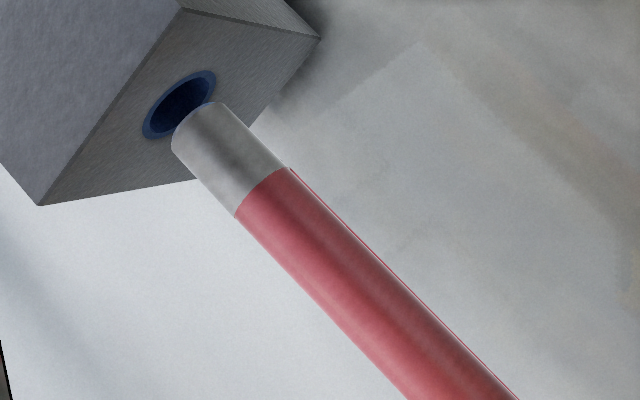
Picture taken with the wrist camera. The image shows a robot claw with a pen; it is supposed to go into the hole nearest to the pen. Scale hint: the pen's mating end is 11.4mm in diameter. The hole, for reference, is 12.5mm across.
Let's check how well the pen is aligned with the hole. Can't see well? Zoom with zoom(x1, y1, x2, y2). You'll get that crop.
zoom(0, 0, 350, 350)
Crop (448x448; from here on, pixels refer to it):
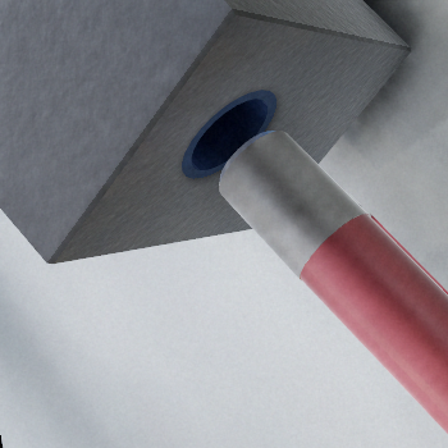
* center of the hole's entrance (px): (230, 135)
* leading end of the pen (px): (248, 158)
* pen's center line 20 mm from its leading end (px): (357, 270)
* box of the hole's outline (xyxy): [191, 98, 267, 170]
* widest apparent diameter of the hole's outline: 97 px
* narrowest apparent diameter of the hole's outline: 39 px
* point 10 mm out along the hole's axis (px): (280, 189)
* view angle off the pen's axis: 69°
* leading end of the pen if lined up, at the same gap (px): (256, 163)
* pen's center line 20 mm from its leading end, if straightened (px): (355, 272)
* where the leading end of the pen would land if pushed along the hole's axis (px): (222, 129)
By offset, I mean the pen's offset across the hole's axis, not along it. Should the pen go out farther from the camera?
Yes
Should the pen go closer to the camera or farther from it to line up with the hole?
Farther
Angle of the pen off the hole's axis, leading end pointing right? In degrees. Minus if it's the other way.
-1
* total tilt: 1°
